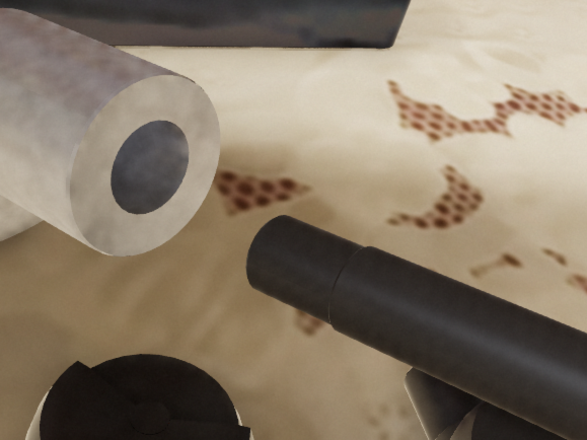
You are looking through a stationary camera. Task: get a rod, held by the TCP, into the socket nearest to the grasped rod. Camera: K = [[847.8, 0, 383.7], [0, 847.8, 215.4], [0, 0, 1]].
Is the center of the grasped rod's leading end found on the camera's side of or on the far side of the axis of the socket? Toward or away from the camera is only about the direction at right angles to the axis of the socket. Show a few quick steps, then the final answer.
Leading end at (270, 251), socket at (151, 167)
Gap along the axis ≈ 25.3 mm
Pushed straight in, it lands at (161, 195)
Its miss has a component of 21.6 px away from the camera
Scale that way ≈ 4.09 px/mm
Offset = 21.6 / 4.09 = 5.3 mm
Answer: far side
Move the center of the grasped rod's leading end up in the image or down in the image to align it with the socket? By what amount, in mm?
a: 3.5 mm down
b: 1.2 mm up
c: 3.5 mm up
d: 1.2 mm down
c
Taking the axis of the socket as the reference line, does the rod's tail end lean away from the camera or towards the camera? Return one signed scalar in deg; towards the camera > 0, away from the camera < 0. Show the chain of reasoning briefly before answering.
If it were straight, the rod would be seen about 56° from end-on
It's seen about 57° from end-on
Its tail end leans 57 - 56 = 1° away from the camera, so its leading end points towards the camera
Answer: -1
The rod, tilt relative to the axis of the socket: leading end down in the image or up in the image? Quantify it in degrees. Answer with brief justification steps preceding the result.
Leading end at (270, 251)
30 mm back along its center line: (433, 322)
If it were straight, that would be at (427, 332)
The difference has a component of 10.7 px up in the image
At about 7.05 px/mm, that's 10.7 / 7.05 = 1.5 mm
Its tail end leans asin(1.5 / 30) = 3° that way, so its leading end points down in the image
Answer: 3° down
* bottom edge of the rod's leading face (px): (253, 288)
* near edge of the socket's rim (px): (118, 150)
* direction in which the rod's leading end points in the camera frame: [-0.84, -0.32, 0.45]
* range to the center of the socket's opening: 14.7 cm
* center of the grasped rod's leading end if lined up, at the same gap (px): (263, 223)
